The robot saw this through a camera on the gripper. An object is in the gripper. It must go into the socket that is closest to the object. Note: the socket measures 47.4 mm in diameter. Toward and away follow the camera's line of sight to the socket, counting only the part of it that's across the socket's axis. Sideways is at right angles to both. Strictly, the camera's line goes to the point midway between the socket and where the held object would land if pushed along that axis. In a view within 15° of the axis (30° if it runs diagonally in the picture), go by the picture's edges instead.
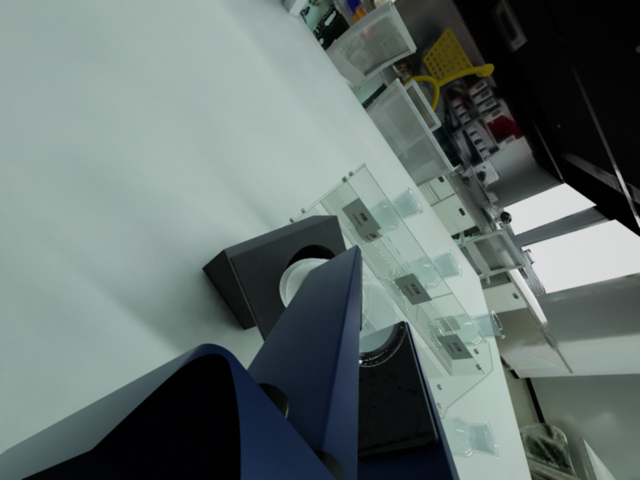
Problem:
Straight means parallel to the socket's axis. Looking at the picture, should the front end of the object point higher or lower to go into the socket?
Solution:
higher

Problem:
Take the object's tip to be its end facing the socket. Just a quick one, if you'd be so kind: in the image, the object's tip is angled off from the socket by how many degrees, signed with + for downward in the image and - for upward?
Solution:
+3°

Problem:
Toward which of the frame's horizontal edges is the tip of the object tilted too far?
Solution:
Toward the bottom edge

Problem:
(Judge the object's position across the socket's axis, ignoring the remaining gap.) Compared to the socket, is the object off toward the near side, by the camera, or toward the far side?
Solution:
Toward the near side, 2.1 mm.

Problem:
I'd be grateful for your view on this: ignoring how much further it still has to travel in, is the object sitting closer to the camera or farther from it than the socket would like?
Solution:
closer

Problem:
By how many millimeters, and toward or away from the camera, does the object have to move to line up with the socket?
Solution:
2.1 mm away from the camera.

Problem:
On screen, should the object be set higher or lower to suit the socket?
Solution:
higher

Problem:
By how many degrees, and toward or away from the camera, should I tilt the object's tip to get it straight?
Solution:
11 degrees, toward the camera.

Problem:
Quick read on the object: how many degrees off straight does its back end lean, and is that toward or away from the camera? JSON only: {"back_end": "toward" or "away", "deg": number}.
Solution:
{"back_end": "toward", "deg": 11}
